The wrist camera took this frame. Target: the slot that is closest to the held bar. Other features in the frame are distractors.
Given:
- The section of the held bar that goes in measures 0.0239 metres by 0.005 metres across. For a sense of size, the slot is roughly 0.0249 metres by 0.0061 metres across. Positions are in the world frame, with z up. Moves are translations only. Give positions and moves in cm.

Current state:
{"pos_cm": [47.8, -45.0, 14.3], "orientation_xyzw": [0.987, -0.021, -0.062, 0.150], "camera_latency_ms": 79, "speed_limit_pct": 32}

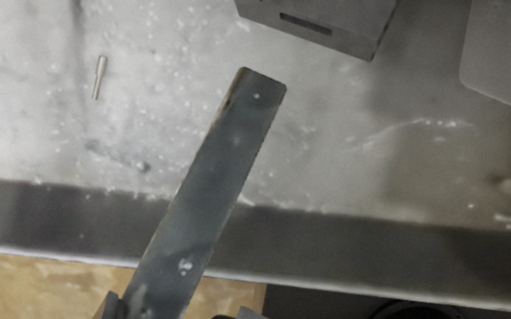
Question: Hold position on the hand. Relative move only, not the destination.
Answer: [0.0, 0.0, 0.0]
